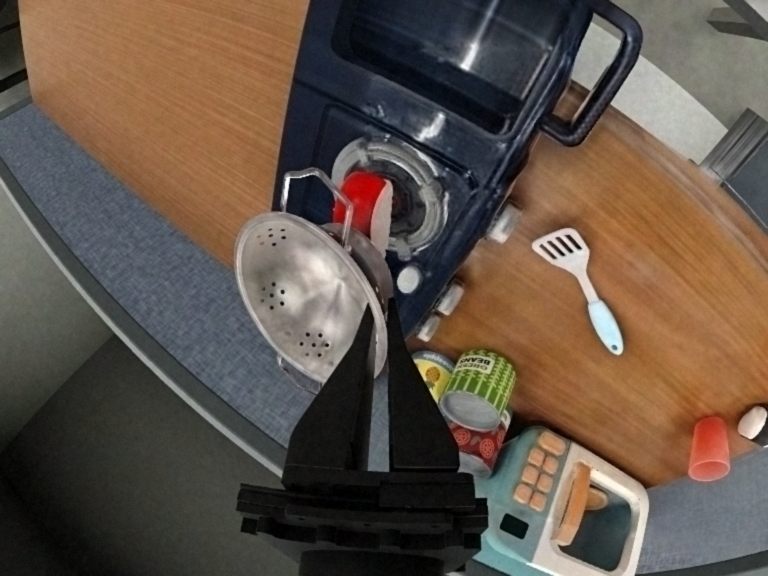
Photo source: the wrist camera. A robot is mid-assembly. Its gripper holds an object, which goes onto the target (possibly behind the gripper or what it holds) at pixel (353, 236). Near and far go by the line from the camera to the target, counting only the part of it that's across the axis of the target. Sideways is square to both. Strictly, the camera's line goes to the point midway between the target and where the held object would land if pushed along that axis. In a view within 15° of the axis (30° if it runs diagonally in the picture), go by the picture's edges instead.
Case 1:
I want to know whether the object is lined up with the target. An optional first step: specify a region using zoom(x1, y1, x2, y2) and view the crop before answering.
zoom(250, 200, 450, 400)
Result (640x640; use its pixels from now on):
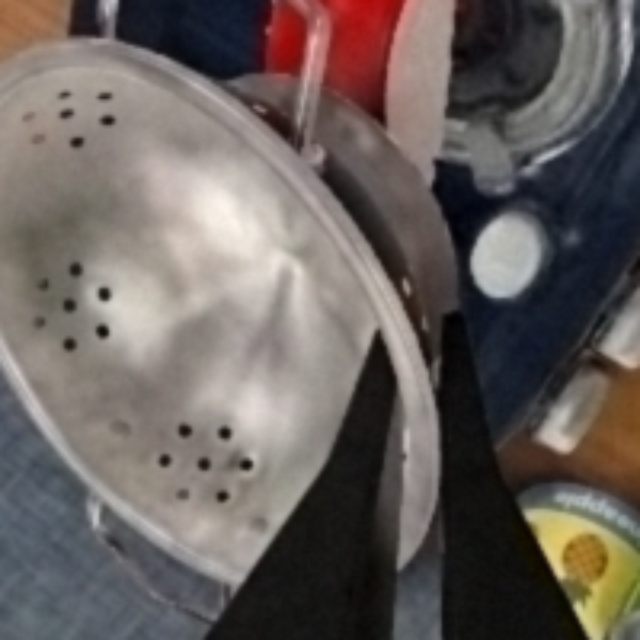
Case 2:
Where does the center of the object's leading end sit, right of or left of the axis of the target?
Right
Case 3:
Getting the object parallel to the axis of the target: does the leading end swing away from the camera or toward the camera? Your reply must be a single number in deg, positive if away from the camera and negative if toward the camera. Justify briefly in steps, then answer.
If it were straight, the object would be seen about 52° from end-on
It's seen about 48° from end-on
Its rear end leans 52 - 48 = 4° toward the camera, so its leading end points away from the camera
Answer: -4
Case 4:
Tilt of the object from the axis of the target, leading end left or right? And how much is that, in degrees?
Right, 8°
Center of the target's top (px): [329, 117]
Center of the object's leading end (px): [309, 237]
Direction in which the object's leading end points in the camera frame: [0.53, -0.47, 0.71]
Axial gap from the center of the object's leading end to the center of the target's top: 22.8 mm
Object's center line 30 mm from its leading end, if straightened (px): [207, 349]
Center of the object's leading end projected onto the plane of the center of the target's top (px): [376, 165]
